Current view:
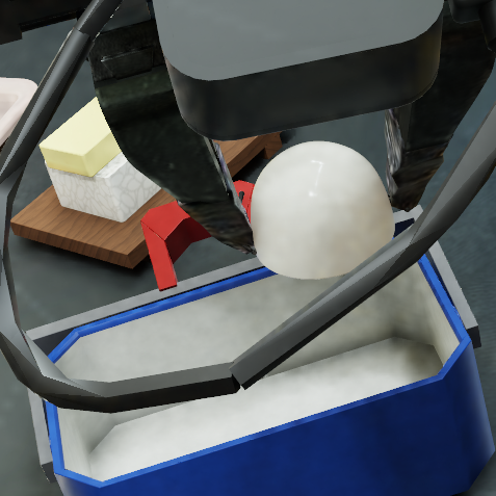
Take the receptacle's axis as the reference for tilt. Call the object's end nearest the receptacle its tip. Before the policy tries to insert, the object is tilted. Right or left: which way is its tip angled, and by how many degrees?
Left, 3 degrees
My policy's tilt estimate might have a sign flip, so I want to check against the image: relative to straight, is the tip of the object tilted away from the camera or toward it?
The tip is tilted away from the camera.
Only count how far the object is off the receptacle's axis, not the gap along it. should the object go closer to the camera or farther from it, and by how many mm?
farther from the camera, 7.6 mm
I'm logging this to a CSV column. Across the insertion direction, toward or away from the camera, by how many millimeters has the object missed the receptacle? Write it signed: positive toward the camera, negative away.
7.6
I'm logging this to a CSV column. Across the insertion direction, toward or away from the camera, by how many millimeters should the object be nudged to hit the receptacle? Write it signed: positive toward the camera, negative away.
-7.6
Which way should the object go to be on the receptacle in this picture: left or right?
left
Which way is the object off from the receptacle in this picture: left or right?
right
